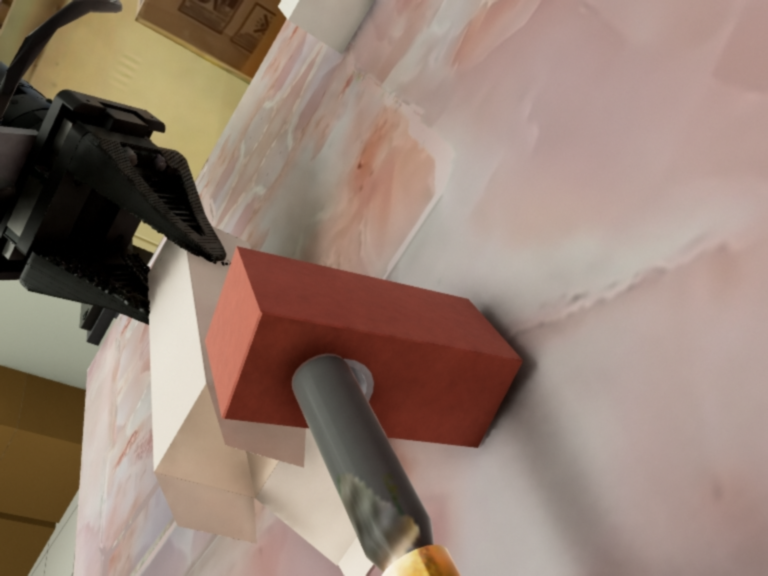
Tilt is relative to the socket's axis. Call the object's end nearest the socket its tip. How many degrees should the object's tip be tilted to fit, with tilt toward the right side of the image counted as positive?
1.5°
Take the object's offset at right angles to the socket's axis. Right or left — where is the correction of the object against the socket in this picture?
Right
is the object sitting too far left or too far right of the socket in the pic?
too far left
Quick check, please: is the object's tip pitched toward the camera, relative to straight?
Yes
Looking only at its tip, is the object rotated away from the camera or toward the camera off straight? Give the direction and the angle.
Toward the camera, 13.6°
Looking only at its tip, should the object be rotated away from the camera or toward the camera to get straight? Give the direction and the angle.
Away from the camera, 13.6°
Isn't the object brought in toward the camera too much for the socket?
Yes
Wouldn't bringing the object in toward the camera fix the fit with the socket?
No
